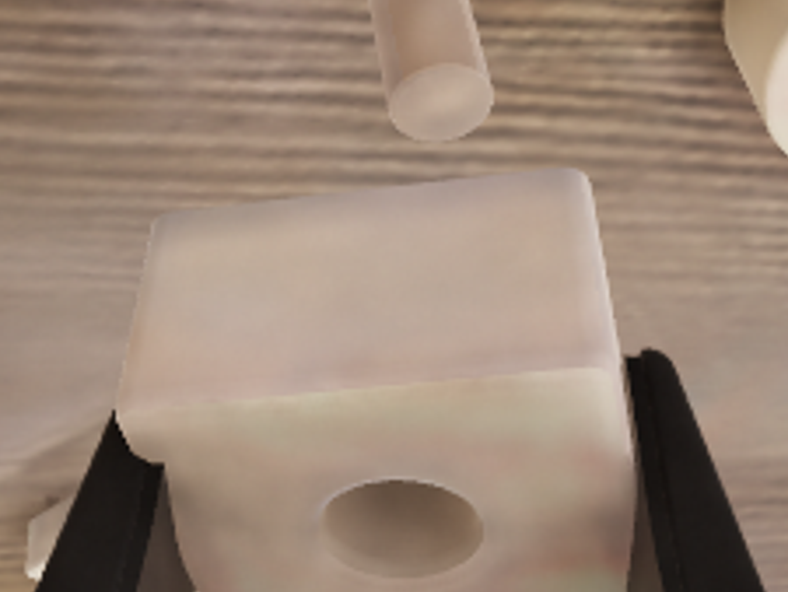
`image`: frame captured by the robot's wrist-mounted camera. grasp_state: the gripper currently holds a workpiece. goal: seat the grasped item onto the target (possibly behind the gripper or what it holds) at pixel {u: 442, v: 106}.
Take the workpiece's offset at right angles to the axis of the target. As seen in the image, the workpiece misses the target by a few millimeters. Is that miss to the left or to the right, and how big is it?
To the left, 6.2 mm
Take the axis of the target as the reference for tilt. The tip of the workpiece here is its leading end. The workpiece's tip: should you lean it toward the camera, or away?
toward
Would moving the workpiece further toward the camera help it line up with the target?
Yes
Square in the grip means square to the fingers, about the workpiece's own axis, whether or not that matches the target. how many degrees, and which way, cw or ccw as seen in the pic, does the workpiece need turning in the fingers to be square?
10° cw
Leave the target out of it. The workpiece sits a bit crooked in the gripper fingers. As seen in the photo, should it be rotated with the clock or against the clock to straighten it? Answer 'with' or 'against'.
with
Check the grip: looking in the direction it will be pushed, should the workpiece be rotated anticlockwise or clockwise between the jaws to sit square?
It should be rotated clockwise between the jaws.
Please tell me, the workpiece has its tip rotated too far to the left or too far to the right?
Too far to the right.
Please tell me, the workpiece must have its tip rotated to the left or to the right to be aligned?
To the left.
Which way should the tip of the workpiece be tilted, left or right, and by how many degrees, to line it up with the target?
Left, 8 degrees
